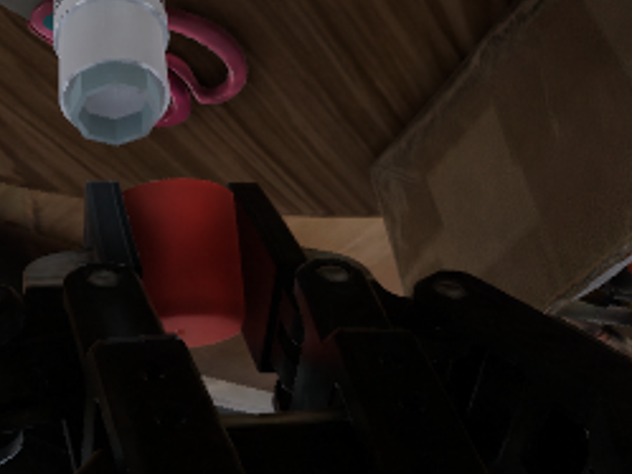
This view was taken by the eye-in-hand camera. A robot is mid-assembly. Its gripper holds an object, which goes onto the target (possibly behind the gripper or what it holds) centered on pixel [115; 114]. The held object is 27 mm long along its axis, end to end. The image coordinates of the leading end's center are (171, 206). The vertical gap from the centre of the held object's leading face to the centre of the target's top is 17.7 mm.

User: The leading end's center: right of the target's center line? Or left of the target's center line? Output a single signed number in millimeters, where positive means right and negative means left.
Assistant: 10

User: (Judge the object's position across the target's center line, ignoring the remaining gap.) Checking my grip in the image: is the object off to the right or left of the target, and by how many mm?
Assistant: Right, 10 mm

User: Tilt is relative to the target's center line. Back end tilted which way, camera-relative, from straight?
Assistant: Away from the camera.

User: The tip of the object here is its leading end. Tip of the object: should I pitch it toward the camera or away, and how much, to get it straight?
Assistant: Away, 13.4°

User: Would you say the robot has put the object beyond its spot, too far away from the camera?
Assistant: Yes
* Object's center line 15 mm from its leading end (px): (177, 276)
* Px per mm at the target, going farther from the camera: 3.4
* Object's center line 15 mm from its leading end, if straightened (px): (177, 268)
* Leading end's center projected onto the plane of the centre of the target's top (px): (164, 142)
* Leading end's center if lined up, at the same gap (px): (119, 180)
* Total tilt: 13.4 degrees
